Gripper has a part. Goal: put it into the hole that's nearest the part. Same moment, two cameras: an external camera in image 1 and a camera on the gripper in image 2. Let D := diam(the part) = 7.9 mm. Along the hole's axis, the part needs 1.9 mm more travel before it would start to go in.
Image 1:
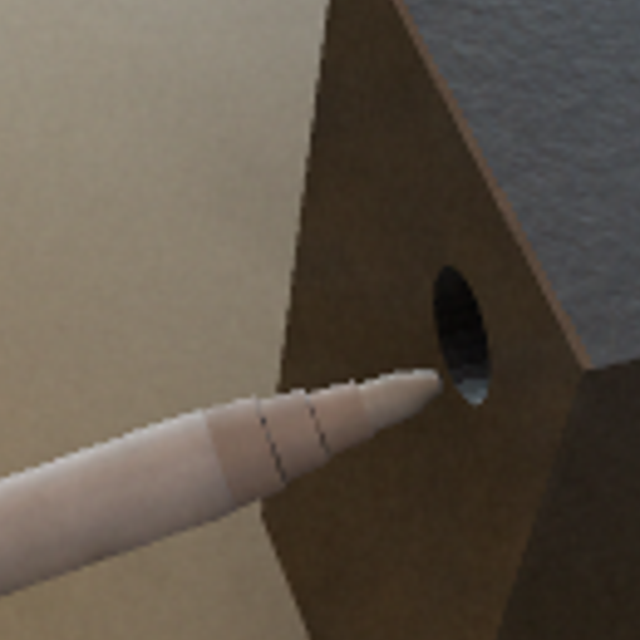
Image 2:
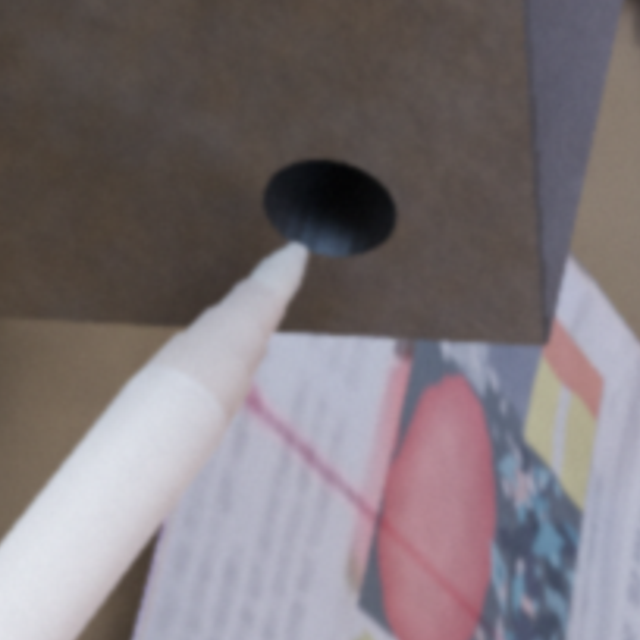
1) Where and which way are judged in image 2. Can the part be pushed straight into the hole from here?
No. Tilt the part's back end 15° right and 4° to the near side, pivoting on its leading end. Move the part 1.1 mm right and 2.7 mm to the near side. Then push it straight in.
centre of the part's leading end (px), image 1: [443, 380]
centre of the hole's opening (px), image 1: [461, 335]
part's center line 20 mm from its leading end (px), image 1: [181, 474]
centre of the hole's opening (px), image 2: [328, 209]
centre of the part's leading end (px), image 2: [301, 247]
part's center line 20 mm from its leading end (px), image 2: [160, 432]
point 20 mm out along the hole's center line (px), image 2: [260, 416]
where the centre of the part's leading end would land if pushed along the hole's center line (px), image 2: [307, 229]
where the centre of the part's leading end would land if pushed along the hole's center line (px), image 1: [467, 374]
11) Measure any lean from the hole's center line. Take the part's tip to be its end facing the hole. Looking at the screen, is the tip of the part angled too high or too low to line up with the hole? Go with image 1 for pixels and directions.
Too high
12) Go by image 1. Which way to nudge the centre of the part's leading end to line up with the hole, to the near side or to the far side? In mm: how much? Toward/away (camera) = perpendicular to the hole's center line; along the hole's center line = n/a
0.5 mm to the near side
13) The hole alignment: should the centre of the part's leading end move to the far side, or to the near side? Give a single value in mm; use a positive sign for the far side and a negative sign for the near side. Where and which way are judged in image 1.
-0.5
